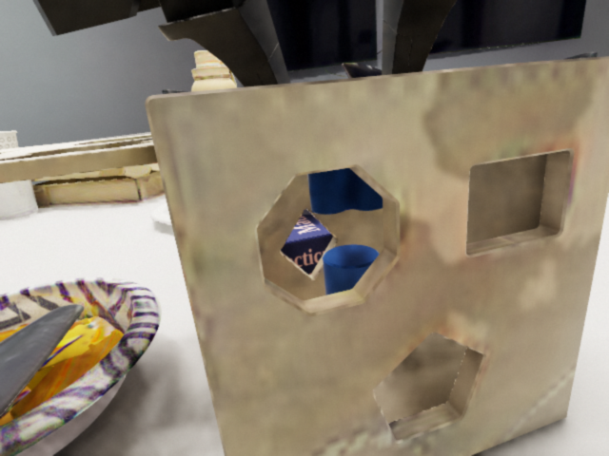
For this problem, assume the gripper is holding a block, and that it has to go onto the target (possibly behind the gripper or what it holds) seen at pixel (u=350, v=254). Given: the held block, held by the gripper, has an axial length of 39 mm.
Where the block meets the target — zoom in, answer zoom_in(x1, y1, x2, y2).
zoom_in(290, 150, 430, 290)
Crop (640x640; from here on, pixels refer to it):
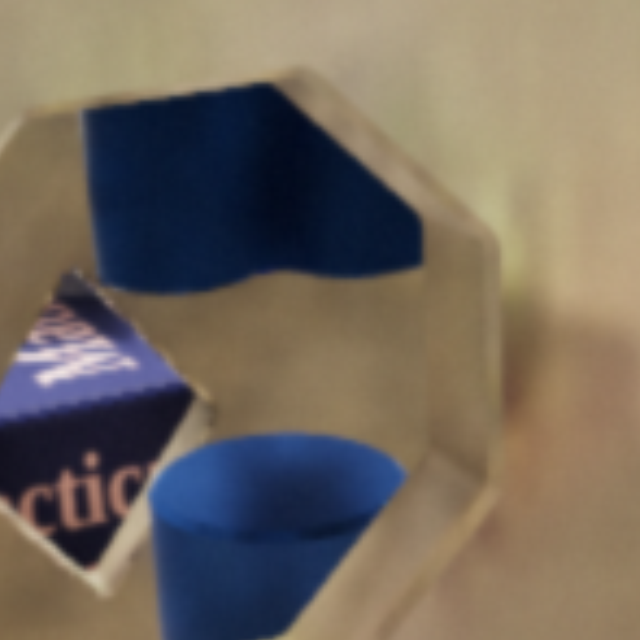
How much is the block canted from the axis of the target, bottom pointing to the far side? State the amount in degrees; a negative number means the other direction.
1
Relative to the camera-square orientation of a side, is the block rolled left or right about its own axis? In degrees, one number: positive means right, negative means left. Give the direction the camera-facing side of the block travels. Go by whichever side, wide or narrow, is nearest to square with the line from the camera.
3
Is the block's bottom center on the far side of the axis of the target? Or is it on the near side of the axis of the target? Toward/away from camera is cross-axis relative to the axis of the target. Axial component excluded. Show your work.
Bottom at [265, 237], target at [277, 478]
Gap along the axis ≈ 26.0 mm
Pushed straight on, it lands at [277, 457]
Its miss has a component of 20.4 px to the far side
Scale that way ≈ 3.46 px/mm
Offset = 20.4 / 3.46 = 5.9 mm
Final answer: Far side
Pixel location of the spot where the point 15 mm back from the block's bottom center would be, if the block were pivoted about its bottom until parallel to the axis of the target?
[257, 101]
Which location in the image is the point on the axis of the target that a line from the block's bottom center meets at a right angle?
[264, 252]
